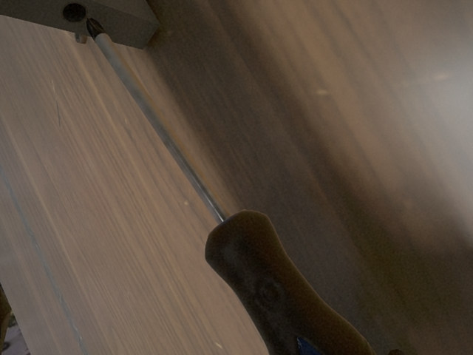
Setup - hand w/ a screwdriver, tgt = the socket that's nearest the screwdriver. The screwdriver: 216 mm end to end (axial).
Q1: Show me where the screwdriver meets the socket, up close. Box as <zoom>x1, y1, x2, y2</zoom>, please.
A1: <zoom>40, 0, 140, 100</zoom>
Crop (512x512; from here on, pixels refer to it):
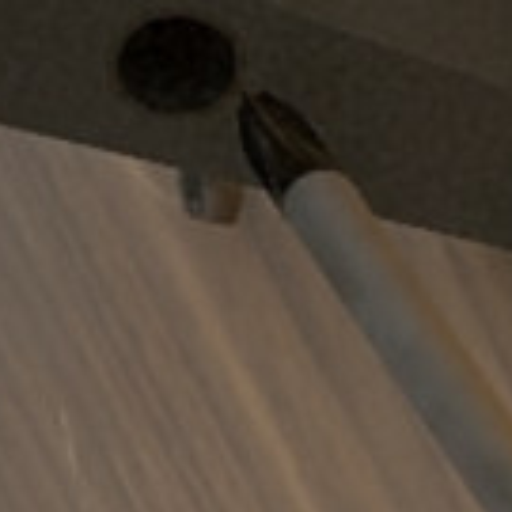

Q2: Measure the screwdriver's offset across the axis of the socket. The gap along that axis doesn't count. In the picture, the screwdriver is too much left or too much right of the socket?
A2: Too much right

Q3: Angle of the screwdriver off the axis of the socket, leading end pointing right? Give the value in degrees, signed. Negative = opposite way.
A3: -4

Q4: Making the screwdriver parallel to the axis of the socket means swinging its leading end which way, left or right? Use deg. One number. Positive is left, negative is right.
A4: -4
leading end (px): [251, 101]
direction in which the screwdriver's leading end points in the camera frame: [-0.57, -0.81, 0.14]
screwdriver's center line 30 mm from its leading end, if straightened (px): [416, 393]
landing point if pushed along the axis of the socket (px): [221, 47]
